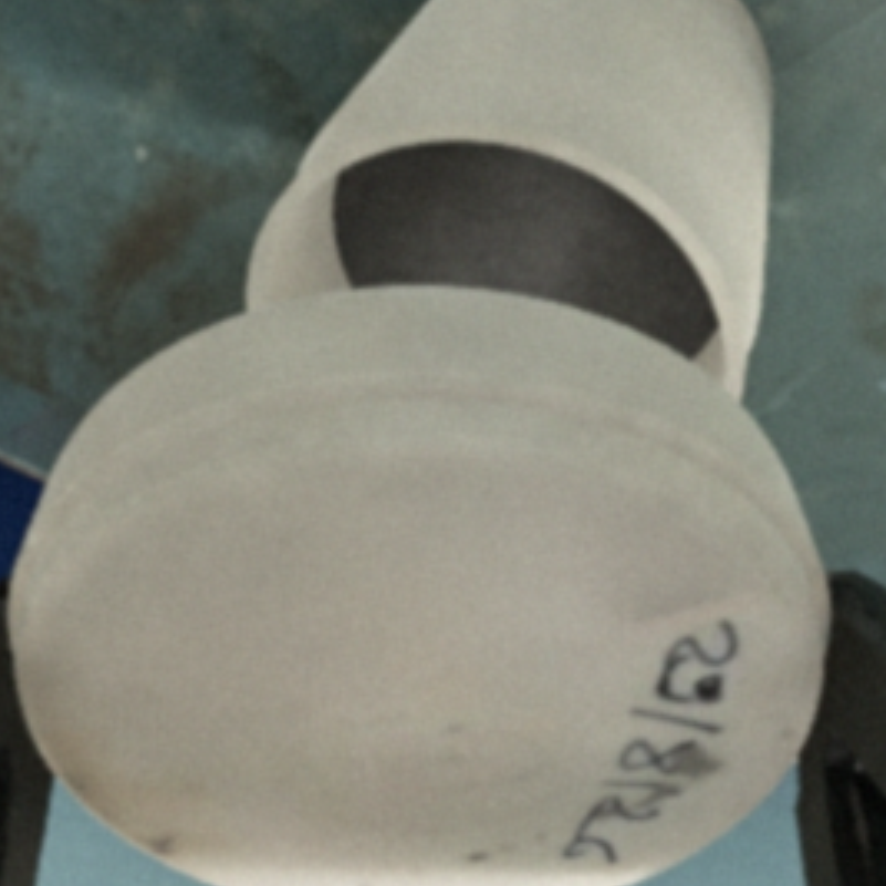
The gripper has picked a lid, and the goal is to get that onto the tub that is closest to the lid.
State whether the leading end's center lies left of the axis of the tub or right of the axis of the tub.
right
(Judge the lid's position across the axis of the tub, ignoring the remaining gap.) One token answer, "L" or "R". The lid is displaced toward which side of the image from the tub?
R
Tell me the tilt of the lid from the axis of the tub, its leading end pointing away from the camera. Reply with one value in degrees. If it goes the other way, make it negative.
4
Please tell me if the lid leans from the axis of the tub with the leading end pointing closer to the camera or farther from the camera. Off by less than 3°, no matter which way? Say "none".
farther
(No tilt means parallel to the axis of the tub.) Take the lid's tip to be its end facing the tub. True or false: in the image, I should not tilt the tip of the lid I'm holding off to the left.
True
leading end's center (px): [419, 594]
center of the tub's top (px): [485, 355]
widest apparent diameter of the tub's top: 507 px
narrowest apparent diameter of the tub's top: 401 px
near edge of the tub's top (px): [566, 140]
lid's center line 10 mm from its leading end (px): [418, 689]
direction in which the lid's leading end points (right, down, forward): [0.01, -0.46, 0.89]
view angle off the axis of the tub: 39°
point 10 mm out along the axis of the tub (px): [460, 414]
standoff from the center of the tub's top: 33.6 mm
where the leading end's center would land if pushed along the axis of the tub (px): [510, 359]
